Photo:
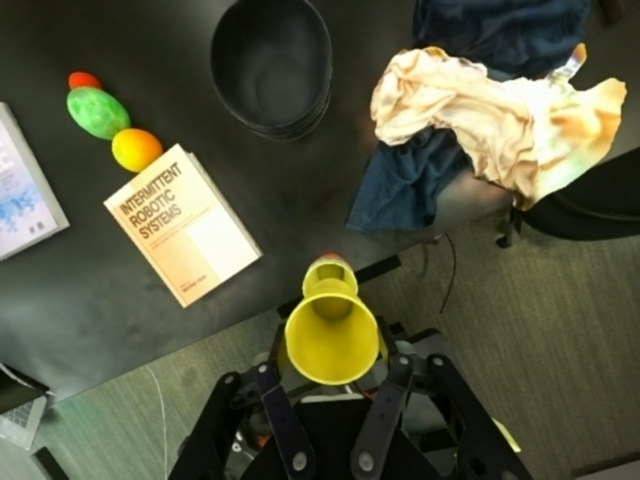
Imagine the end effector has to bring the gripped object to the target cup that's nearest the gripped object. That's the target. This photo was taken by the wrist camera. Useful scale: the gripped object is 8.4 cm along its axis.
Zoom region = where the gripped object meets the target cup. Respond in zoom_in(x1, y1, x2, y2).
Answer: zoom_in(240, 220, 400, 380)
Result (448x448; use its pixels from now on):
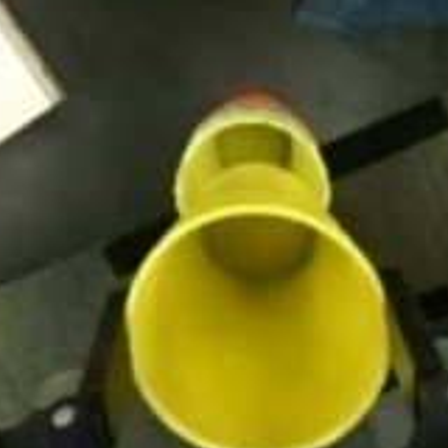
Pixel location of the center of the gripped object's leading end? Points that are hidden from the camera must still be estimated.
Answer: [256, 223]
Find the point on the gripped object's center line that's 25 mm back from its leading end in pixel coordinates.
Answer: [256, 248]
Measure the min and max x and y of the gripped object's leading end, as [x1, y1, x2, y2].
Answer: [195, 162, 319, 283]
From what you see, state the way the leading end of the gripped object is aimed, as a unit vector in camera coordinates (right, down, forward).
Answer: [0.06, -0.09, 0.99]
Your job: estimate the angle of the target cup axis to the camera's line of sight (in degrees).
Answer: 21°
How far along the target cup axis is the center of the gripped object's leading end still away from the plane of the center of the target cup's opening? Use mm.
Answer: Hard to tell from this far: roughly 27 to 57 mm. A closer look would help.
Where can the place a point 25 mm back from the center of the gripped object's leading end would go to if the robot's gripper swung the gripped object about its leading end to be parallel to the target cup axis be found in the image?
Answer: [256, 250]
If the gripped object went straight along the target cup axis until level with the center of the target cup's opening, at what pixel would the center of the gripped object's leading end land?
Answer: [257, 192]
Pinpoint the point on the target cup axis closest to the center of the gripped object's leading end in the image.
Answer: [250, 224]
